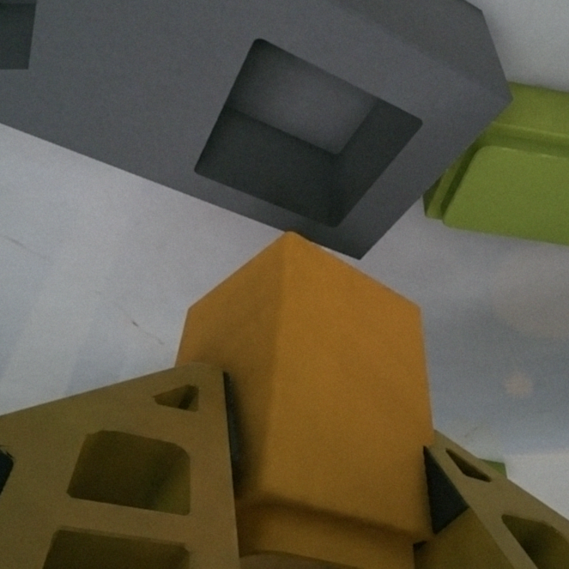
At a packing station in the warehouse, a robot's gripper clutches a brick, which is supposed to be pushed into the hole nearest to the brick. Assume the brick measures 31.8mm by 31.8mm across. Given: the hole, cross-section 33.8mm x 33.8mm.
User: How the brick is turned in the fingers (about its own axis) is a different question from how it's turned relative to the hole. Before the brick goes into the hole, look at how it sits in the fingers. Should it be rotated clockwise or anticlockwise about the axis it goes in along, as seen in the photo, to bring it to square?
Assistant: It should be rotated anticlockwise.
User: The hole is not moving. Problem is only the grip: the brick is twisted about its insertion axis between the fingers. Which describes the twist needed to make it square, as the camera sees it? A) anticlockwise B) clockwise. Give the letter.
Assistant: A
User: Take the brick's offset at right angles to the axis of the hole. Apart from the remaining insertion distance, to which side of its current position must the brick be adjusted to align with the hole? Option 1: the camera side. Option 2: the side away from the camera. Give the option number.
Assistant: 1
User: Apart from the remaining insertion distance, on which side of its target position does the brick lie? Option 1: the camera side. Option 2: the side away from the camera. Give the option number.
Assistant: 2
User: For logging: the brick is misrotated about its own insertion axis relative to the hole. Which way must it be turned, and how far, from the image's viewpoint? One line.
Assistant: counterclockwise 13 degrees
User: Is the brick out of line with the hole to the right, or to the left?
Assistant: right
